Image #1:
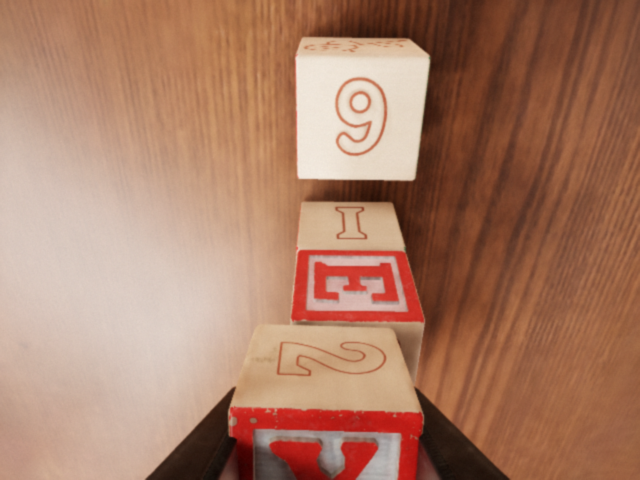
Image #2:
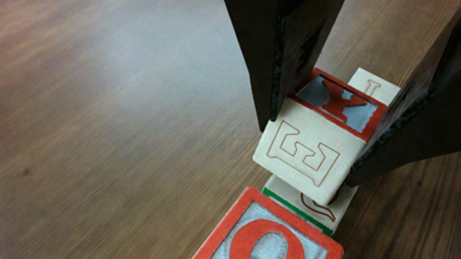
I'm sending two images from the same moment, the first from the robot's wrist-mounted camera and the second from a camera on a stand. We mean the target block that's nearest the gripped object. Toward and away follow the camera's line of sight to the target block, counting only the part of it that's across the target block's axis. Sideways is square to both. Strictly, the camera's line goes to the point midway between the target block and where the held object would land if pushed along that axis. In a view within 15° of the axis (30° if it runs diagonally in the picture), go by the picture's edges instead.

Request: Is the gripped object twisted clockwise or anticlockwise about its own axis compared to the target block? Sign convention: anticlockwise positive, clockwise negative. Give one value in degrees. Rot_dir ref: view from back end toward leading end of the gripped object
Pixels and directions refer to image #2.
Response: -1
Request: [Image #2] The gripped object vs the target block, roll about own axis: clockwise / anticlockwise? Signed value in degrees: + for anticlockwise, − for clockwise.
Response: -1
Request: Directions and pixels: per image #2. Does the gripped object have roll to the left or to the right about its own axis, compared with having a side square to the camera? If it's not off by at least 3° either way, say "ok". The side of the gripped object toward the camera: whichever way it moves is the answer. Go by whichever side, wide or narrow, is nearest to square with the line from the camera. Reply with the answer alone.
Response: left
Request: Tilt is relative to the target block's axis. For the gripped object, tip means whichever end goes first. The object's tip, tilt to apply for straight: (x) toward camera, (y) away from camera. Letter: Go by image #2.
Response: y
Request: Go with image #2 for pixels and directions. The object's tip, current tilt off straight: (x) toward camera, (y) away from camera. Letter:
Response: x
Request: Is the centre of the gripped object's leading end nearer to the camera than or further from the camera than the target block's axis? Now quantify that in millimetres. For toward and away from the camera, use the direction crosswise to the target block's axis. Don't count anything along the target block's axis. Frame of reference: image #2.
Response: 0 mm
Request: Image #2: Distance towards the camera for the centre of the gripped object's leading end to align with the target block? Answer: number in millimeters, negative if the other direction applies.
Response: 0
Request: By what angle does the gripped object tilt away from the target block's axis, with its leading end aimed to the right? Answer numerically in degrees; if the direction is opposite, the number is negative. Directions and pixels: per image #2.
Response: -1
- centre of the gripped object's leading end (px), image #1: x=322, y=386
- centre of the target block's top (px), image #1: x=354, y=371
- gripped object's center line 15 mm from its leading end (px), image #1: x=323, y=430
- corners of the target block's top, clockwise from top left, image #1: x=289, y=320, x=426, y=321, x=411, y=416, x=292, y=414
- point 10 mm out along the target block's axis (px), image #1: x=357, y=406
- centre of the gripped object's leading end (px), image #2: x=302, y=162
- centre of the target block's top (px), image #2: x=315, y=179
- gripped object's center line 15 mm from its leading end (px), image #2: x=319, y=133
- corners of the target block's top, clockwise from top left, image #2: x=300, y=135, x=365, y=173, x=334, y=232, x=263, y=186
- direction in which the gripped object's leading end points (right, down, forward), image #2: [-0.27, 0.75, 0.60]
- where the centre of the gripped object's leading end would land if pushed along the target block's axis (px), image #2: x=299, y=169
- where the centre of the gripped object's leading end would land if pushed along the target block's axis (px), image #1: x=322, y=370
